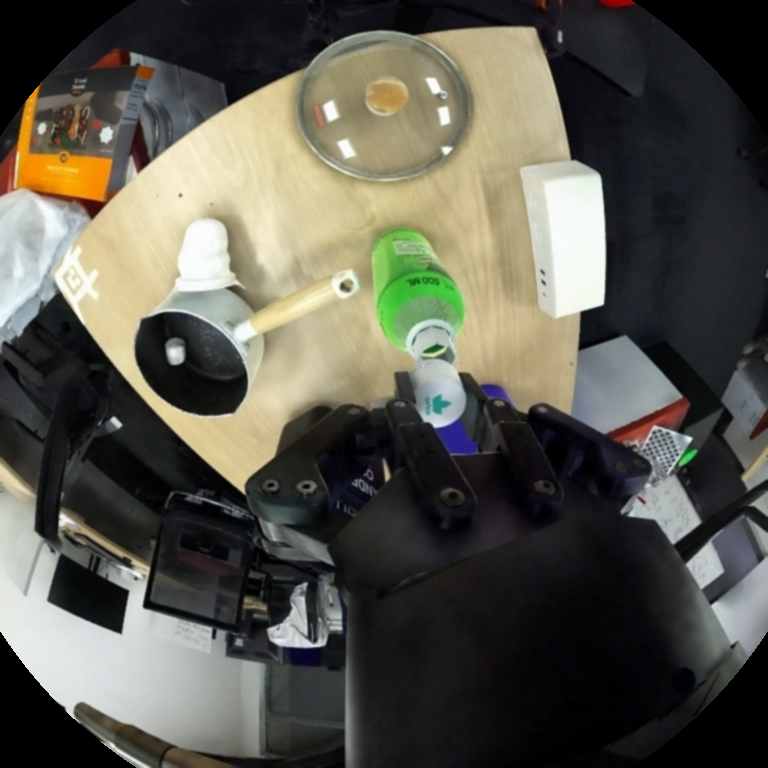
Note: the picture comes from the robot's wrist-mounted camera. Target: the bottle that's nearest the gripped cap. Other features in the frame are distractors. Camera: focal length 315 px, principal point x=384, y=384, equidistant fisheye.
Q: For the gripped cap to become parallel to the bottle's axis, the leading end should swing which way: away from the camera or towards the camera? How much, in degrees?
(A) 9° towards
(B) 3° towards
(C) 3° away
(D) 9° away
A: A
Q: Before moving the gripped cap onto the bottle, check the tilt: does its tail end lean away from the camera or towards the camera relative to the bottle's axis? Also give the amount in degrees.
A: towards, 9°
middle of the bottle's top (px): x=437, y=359
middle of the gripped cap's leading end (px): x=431, y=383
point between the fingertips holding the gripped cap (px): x=431, y=388
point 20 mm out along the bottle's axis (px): x=443, y=381
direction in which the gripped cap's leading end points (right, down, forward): [-0.01, -0.52, 0.85]
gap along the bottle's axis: 1.8 cm
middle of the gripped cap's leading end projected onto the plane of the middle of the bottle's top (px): x=426, y=363
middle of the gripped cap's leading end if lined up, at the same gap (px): x=443, y=378
